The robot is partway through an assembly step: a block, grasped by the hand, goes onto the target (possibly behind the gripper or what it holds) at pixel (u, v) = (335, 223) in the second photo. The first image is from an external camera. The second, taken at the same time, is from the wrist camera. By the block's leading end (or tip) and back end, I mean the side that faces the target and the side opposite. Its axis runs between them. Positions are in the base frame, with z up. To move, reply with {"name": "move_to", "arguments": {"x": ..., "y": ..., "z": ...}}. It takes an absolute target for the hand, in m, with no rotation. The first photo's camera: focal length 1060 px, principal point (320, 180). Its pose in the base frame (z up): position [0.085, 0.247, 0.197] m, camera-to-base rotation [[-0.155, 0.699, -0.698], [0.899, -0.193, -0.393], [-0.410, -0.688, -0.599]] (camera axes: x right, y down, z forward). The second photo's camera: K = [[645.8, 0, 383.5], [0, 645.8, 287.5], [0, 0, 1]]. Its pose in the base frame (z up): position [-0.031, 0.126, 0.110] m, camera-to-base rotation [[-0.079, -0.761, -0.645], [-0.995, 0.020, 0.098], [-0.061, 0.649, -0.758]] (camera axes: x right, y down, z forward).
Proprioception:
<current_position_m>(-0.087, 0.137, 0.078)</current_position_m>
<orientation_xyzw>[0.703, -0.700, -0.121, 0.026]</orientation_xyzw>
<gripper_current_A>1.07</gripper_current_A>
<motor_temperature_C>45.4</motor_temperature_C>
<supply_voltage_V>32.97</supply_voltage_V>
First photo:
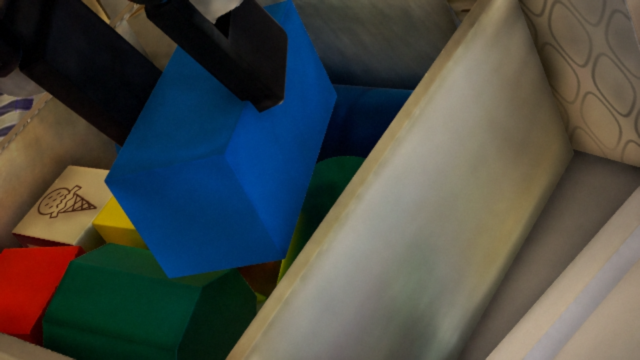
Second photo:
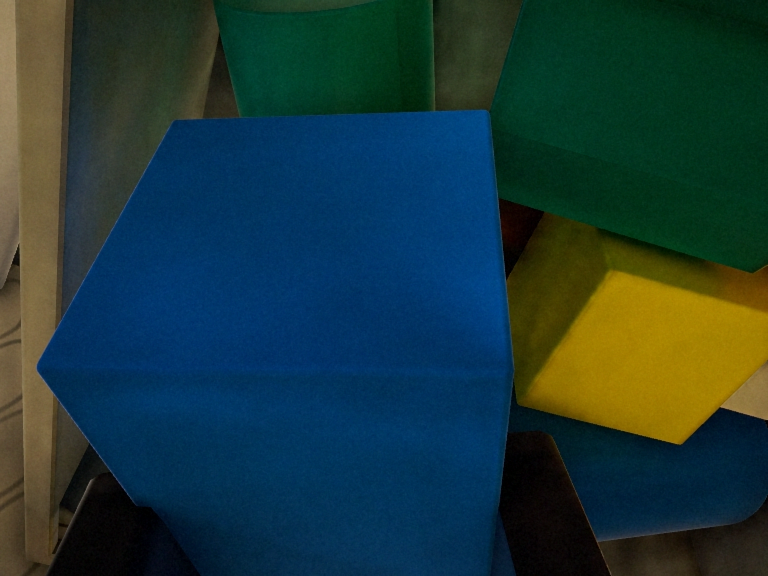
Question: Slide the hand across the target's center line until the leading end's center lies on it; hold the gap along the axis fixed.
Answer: {"name": "move_to", "arguments": {"x": -0.086, "y": 0.142, "z": 0.078}}
